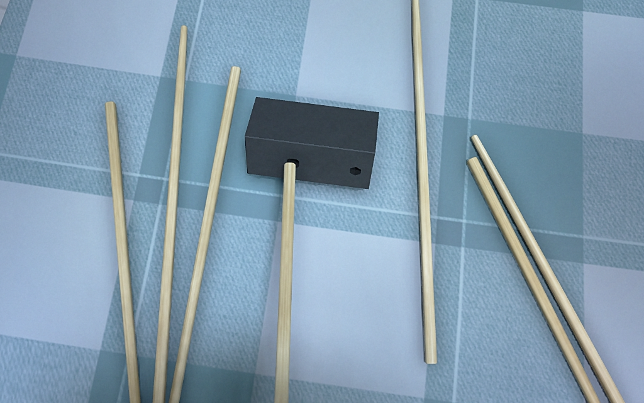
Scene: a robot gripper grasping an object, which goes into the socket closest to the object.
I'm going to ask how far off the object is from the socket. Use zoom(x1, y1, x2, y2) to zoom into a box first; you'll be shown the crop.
zoom(240, 130, 340, 230)
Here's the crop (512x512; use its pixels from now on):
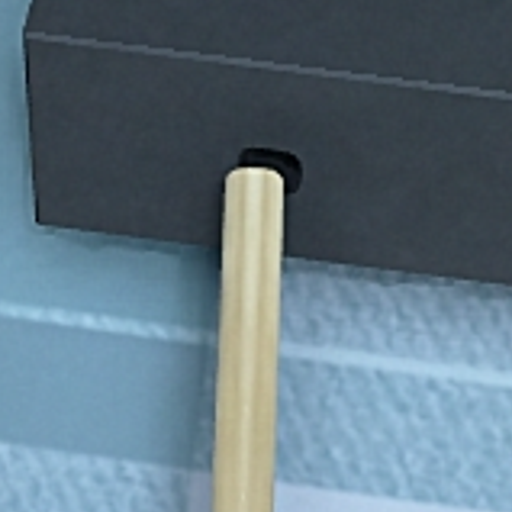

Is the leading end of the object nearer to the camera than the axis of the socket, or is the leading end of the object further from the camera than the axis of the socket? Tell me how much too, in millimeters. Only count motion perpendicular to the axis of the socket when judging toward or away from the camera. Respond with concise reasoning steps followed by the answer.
Leading end at [254, 184], socket at [269, 171]
Gap along the axis ≈ 7.6 mm
Pushed straight in, it lands at [267, 123]
Its miss has a component of 46.1 px nearer to the camera
Scale that way ≈ 7.37 px/mm
Offset = 46.1 / 7.37 = 6.3 mm
Answer: 6.3 mm nearer

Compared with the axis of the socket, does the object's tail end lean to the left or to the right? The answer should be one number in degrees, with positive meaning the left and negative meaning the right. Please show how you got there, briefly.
Leading end at [254, 184]
30 mm back along its center line: [244, 450]
If it were straight, that would be at [198, 448]
The difference has a component of 46.1 px to the right
At about 12.05 px/mm, that's 46.1 / 12.05 = 3.8 mm
Its tail end leans asin(3.8 / 30) = 7° that way, so its leading end points to the left
Answer: -7
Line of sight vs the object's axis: 47°
